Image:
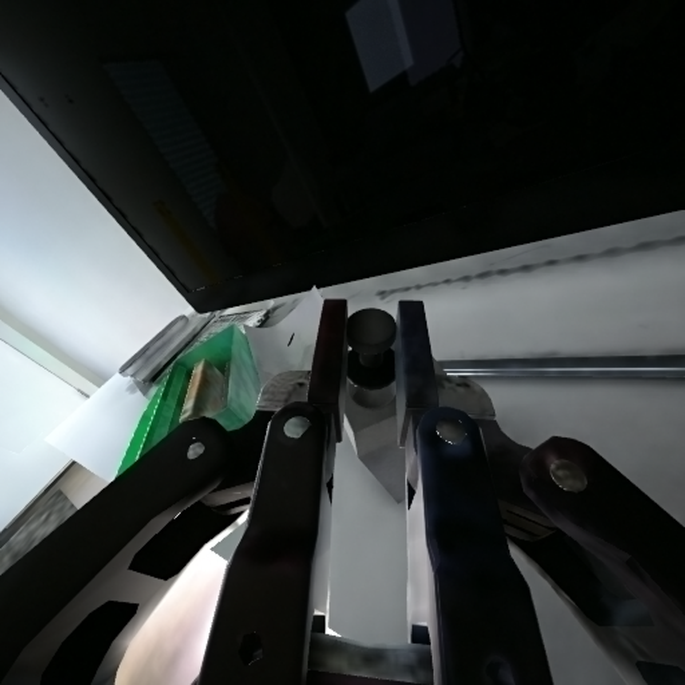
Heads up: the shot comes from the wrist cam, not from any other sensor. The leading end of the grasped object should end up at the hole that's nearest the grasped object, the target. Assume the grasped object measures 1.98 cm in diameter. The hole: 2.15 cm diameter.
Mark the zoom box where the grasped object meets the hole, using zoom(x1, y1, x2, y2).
zoom(240, 270, 480, 510)
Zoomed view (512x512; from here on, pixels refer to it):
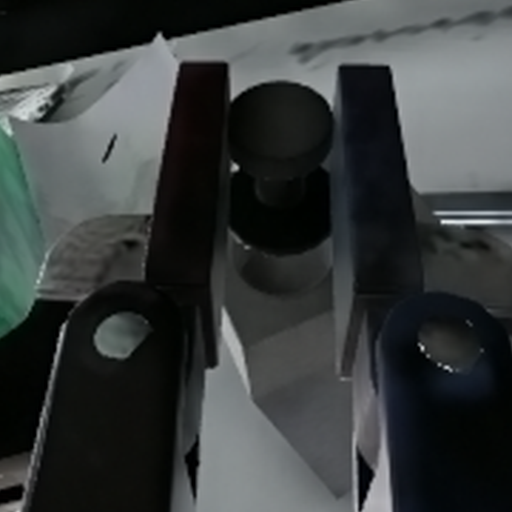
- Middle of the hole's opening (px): (282, 250)
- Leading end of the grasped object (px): (281, 208)
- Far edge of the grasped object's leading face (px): (278, 163)
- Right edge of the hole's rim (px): (333, 248)
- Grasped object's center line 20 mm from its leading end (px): (278, 125)
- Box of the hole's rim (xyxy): [232, 210, 333, 295]
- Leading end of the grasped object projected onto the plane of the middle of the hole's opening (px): (286, 294)
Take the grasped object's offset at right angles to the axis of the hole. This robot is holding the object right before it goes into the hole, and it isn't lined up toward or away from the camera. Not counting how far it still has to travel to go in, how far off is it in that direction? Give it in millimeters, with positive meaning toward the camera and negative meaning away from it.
+10.5 mm
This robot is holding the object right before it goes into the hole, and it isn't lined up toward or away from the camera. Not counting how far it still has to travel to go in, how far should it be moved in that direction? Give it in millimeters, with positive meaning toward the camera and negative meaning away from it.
-10.5 mm
